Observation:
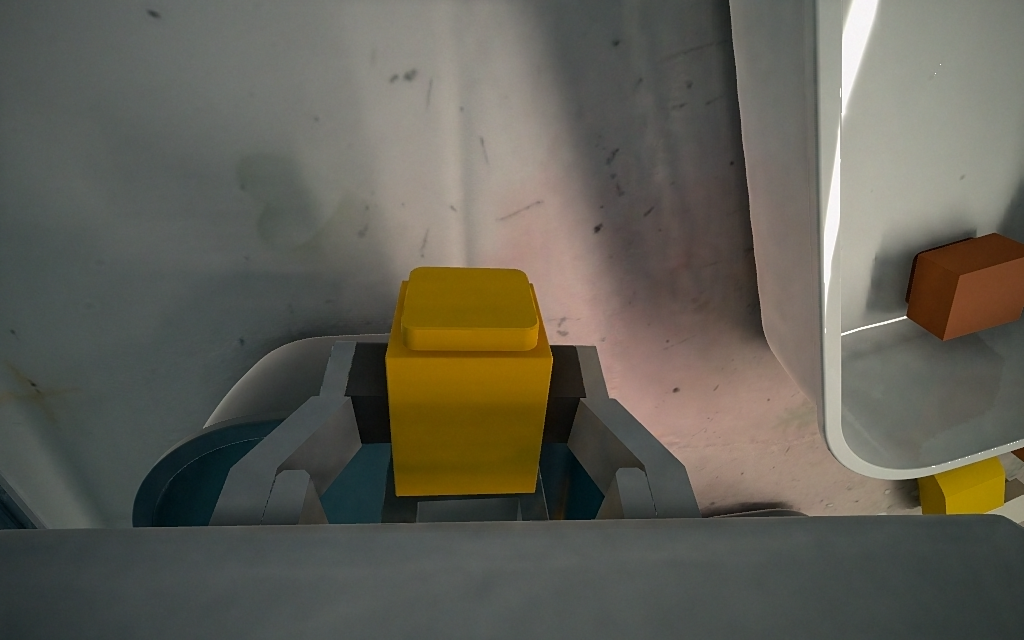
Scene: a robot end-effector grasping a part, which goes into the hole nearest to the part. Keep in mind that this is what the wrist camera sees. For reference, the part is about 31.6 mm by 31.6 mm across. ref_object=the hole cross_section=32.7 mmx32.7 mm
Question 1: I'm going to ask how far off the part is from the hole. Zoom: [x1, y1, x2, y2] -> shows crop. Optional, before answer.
[200, 130, 710, 640]
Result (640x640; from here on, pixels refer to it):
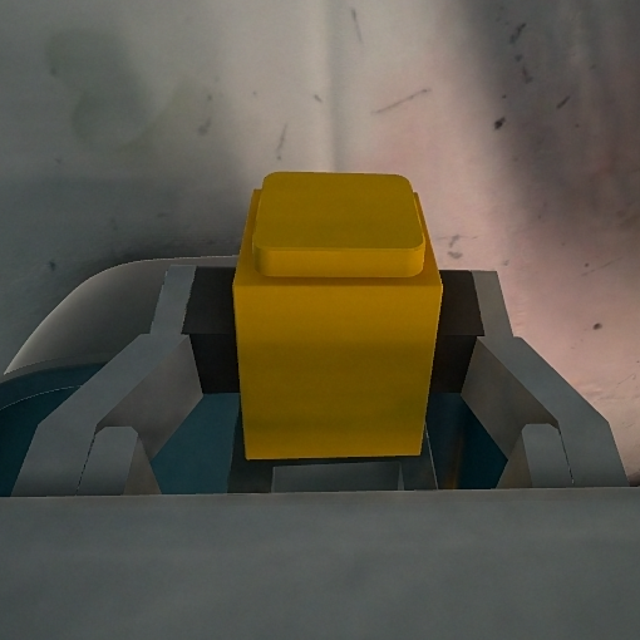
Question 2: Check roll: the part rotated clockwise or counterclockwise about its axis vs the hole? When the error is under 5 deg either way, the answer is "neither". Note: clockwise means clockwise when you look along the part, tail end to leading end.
neither
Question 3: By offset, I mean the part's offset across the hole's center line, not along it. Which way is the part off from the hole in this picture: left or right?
left
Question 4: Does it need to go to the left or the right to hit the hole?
right
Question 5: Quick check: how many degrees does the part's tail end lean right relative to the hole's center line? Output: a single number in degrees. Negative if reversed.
1
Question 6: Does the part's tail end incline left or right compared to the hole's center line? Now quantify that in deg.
1 deg right
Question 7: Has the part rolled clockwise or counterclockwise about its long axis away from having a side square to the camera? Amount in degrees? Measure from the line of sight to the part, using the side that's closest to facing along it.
2 deg counterclockwise
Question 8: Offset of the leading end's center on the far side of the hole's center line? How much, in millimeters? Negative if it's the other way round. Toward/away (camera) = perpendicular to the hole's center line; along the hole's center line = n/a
0.4
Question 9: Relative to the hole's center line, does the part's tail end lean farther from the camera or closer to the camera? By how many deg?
0 deg
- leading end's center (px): [333, 393]
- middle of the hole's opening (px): [339, 521]
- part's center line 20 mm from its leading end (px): [335, 315]
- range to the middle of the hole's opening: 16.3 cm
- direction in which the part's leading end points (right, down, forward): [-0.07, 0.85, 0.52]
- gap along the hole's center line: 41.1 mm
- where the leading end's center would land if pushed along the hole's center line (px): [331, 519]
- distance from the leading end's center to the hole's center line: 1.8 mm
